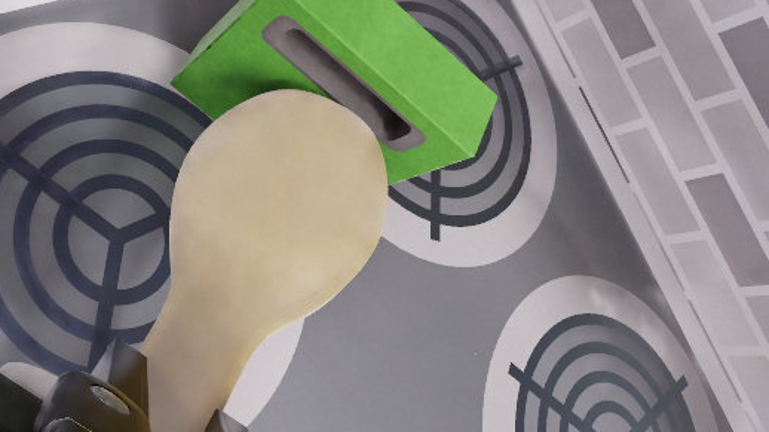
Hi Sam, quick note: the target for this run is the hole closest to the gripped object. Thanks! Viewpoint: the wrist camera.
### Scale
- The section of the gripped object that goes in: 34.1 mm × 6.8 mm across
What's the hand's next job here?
Turn the gripped object 23° clockwise, as seen from its back end. Shift the gripped object 6.6 mm closer to the camera. Then slide it straight in.

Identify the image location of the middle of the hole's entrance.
(343, 87)

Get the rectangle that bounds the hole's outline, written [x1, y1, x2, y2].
[271, 24, 416, 143]

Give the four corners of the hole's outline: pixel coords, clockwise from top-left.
(271, 43), (294, 24), (416, 131), (387, 143)

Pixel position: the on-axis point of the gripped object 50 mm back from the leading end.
(233, 282)

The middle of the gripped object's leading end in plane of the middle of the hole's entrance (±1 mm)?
yes

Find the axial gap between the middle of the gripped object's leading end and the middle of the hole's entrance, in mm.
0.6 mm

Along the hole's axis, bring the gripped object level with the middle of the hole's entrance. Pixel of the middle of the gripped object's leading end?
(331, 102)
